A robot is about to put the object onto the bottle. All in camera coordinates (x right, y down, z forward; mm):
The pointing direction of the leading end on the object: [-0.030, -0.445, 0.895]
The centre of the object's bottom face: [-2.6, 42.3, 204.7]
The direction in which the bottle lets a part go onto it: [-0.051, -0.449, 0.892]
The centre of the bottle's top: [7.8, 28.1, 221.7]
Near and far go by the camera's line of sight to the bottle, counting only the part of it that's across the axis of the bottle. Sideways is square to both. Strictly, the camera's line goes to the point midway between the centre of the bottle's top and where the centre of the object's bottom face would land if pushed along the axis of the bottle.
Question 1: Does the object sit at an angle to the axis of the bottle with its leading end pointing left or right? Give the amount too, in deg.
1° right
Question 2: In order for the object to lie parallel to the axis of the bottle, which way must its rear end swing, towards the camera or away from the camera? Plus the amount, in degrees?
0°
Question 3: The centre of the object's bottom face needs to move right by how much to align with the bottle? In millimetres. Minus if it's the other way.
11.9
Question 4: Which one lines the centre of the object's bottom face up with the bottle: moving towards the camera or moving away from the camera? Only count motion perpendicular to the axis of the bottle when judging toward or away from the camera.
Towards
